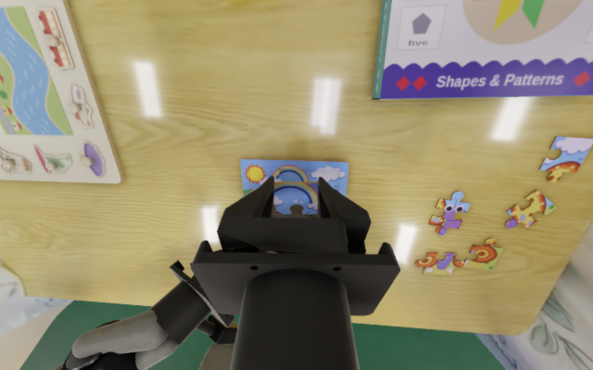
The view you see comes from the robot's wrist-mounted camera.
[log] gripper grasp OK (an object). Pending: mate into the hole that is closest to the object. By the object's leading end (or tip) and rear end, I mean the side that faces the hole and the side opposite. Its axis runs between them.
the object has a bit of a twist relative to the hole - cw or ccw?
ccw
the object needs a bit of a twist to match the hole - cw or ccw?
cw
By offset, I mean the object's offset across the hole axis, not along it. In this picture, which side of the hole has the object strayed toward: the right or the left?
It has strayed toward the right.
